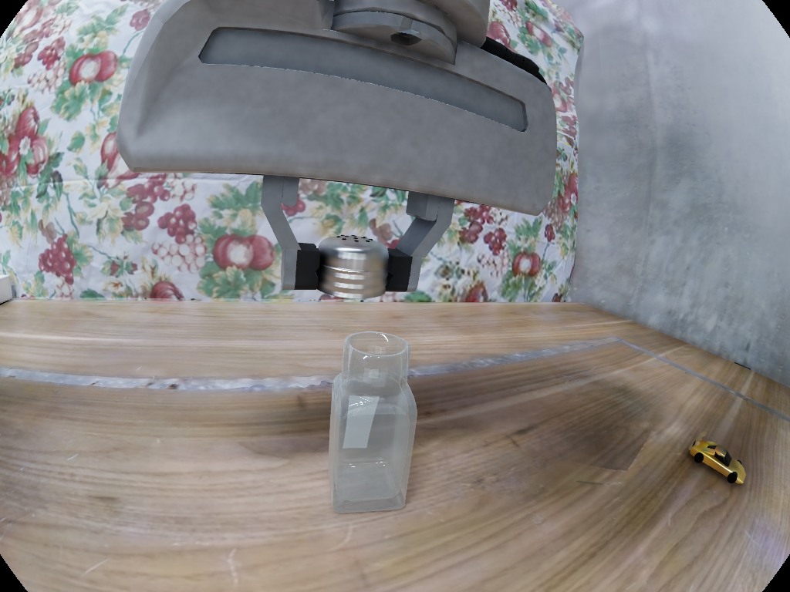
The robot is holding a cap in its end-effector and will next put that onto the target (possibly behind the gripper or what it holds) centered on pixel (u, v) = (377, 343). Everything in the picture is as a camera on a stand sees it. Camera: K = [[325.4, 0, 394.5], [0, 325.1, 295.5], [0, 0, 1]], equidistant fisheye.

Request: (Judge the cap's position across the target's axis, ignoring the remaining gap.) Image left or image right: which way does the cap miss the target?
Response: Image left

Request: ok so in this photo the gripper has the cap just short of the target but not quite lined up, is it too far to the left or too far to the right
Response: too far to the left

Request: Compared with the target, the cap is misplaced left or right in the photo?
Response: Left

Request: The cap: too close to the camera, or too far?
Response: Too far

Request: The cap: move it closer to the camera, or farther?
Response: Closer

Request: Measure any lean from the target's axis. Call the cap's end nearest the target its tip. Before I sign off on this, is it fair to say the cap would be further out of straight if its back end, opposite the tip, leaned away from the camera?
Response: No

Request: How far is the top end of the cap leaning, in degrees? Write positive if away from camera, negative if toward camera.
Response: -4.6°
